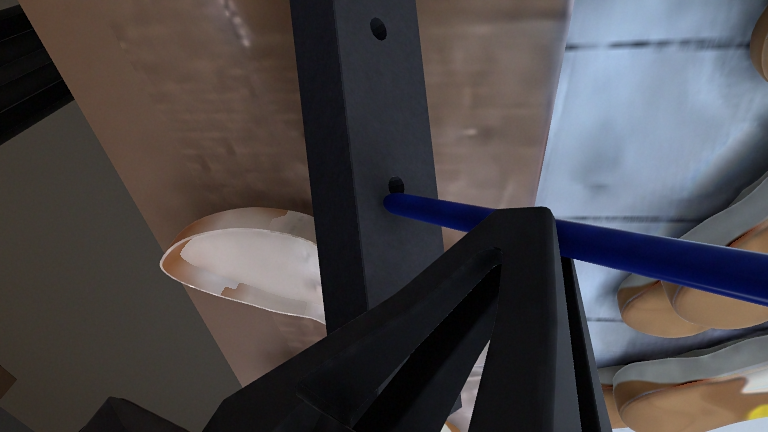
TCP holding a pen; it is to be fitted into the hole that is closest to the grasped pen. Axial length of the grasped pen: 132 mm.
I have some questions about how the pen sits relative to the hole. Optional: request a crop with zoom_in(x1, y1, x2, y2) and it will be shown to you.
zoom_in(330, 140, 470, 280)
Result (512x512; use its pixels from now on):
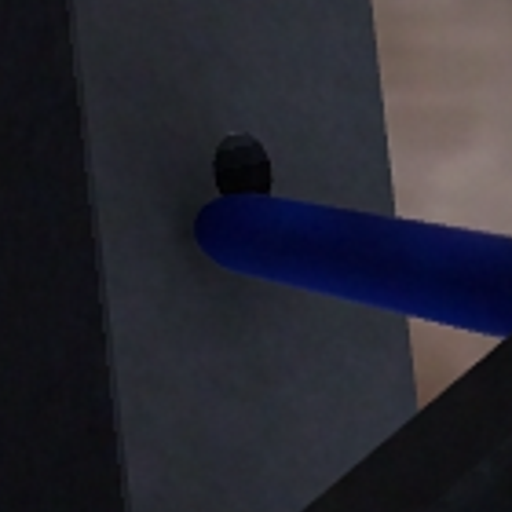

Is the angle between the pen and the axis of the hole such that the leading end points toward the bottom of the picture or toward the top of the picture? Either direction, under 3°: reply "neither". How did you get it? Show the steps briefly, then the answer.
Leading end at [219, 227]
30 mm back along its center line: [418, 268]
If it were straight, that would be at [465, 189]
The difference has a component of 68.0 px toward the bottom of the picture
At about 11.84 px/mm, that's 68.0 / 11.84 = 5.7 mm
Its back end leans asin(5.7 / 30) = 11° that way, so its leading end points toward the top of the picture
Answer: up

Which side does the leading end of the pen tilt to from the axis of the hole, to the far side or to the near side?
far side

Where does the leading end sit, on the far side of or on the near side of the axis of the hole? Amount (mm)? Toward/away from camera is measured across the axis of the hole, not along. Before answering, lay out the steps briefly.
Leading end at [219, 227], hole at [243, 172]
Gap along the axis ≈ 3.2 mm
Pushed straight in, it lands at [197, 231]
Its miss has a component of 55.5 px to the near side
Scale that way ≈ 6.8 px/mm
Offset = 55.5 / 6.8 = 8.2 mm
Answer: 8.2 mm to the near side

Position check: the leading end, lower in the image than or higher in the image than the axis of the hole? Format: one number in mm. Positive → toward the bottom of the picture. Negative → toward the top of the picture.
5.2
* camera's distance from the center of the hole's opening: 15.7 cm
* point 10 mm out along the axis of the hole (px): [314, 159]
